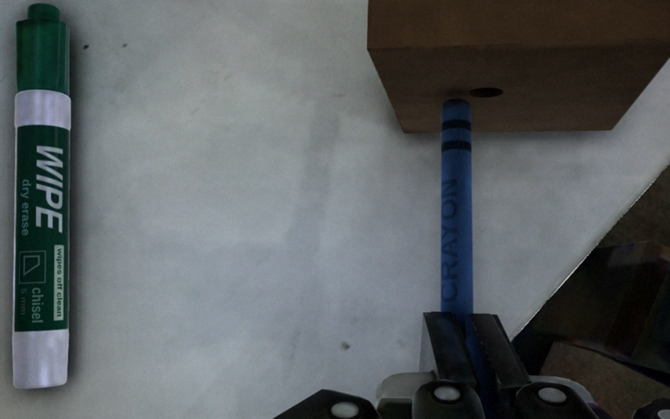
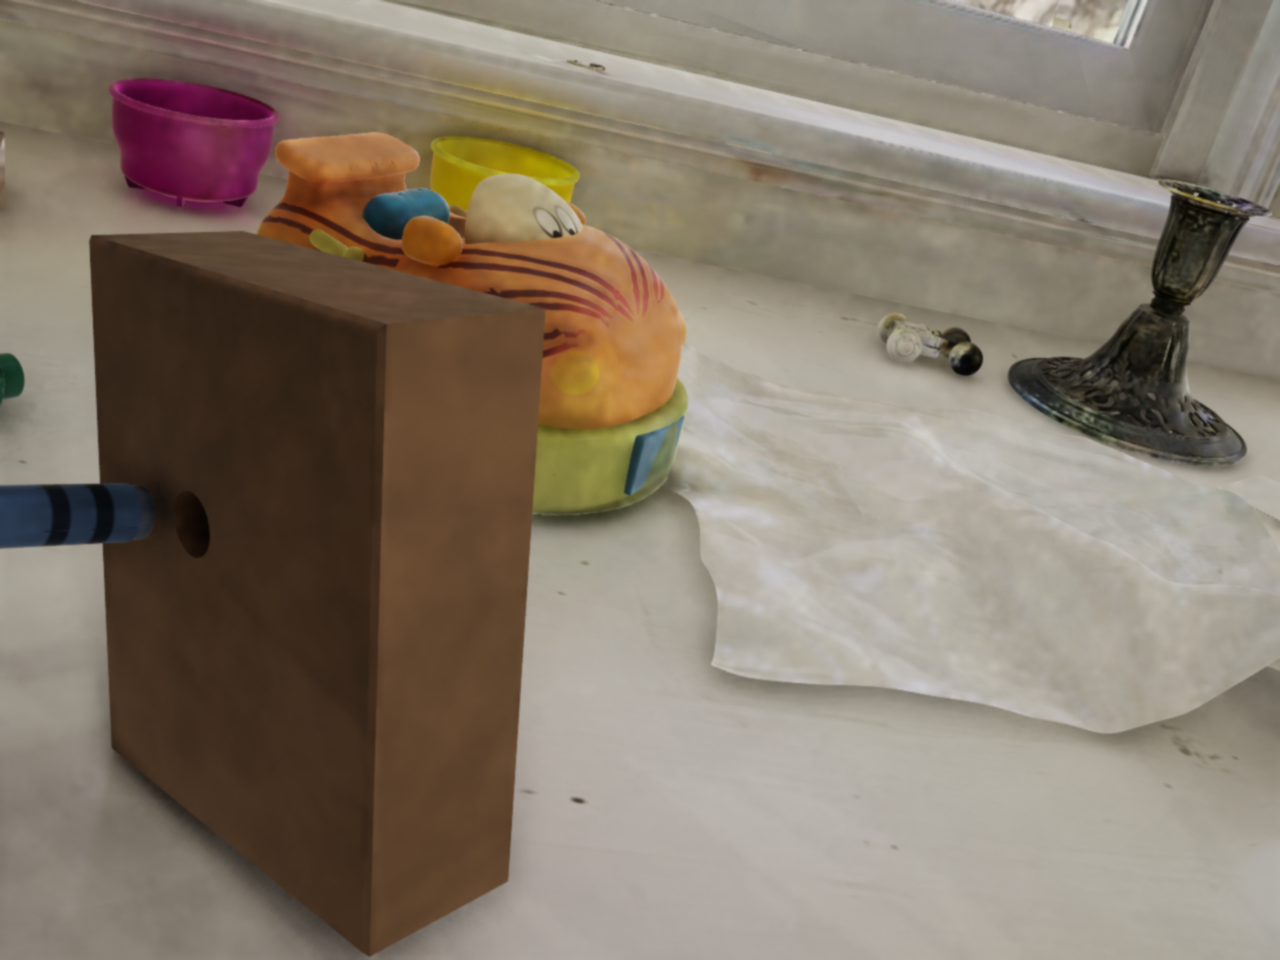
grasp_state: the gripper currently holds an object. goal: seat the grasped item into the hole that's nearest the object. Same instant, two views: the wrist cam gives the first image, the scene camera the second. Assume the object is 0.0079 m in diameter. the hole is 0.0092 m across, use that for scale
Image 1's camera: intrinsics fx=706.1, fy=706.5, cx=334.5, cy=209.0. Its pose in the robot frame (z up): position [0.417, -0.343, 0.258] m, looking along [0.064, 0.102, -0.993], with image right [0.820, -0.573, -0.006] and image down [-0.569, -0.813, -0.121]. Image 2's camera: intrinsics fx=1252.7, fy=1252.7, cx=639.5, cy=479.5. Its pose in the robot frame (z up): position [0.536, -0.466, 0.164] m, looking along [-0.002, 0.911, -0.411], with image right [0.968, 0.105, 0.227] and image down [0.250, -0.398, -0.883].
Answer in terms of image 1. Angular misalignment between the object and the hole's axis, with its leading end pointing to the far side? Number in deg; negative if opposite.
+10
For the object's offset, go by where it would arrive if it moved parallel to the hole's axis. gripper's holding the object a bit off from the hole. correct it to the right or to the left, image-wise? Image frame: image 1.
to the right
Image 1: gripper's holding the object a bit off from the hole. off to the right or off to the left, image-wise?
to the left
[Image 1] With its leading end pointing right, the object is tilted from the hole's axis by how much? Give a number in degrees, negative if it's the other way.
-1
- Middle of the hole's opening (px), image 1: (485, 92)
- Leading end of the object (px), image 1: (455, 103)
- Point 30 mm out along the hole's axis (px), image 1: (484, 205)
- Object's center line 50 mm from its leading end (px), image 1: (456, 290)
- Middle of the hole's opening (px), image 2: (191, 524)
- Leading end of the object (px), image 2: (142, 512)
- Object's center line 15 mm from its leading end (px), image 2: (32, 515)
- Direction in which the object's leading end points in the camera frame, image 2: [0.62, -0.01, 0.78]
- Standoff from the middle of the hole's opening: 0.0028 m
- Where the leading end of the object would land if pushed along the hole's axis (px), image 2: (162, 508)
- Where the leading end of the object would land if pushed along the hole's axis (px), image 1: (455, 93)
